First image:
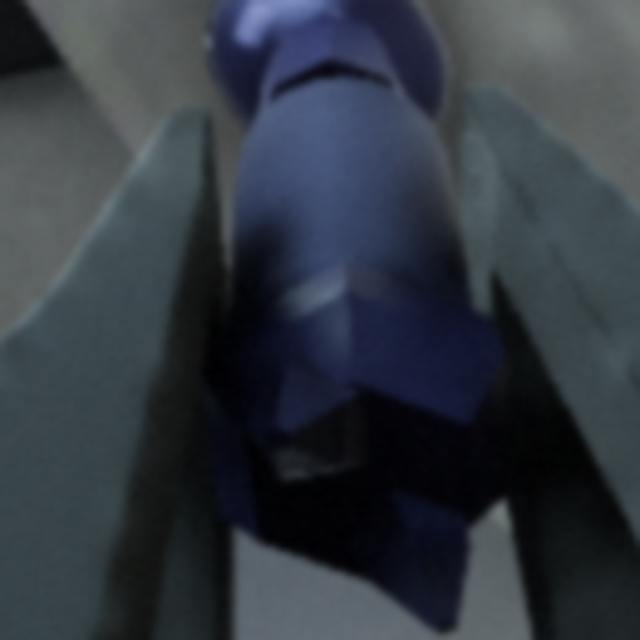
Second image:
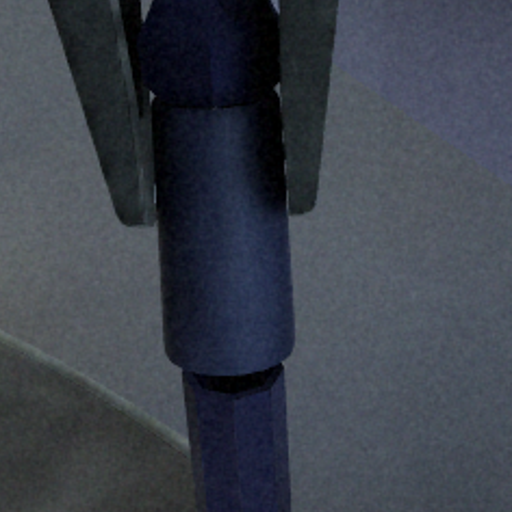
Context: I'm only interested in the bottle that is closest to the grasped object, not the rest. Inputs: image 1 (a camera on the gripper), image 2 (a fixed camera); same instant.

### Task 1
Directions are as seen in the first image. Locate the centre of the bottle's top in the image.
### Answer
(335, 138)
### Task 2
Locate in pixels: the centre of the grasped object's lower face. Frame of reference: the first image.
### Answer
(342, 174)
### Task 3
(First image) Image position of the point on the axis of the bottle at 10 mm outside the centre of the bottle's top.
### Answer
(336, 160)
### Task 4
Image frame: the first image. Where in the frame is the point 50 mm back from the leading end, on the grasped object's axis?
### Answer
(359, 445)
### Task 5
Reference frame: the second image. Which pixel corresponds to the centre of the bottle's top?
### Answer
(232, 369)
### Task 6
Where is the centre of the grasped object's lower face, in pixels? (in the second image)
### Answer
(230, 346)
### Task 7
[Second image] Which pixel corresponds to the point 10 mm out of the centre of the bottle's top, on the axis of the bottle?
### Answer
(229, 315)
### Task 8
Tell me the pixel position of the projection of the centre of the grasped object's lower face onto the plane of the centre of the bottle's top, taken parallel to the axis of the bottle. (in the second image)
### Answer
(230, 357)
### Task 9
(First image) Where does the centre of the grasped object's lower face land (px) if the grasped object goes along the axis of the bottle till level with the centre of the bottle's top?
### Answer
(341, 169)
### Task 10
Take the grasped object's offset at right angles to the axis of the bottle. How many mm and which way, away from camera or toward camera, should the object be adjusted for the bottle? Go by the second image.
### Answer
3.3 mm toward the camera.
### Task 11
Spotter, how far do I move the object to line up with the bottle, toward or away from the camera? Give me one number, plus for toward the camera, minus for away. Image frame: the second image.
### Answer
+3.3 mm
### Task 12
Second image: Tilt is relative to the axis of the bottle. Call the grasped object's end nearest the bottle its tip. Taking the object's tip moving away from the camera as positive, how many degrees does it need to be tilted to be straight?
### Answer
8°
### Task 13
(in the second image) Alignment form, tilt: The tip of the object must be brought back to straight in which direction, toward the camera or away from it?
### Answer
The tip must be brought back 8° away from the camera.
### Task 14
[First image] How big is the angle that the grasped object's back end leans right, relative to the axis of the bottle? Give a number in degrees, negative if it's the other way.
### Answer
1
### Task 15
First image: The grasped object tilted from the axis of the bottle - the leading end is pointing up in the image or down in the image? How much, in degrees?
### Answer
Up, 8°
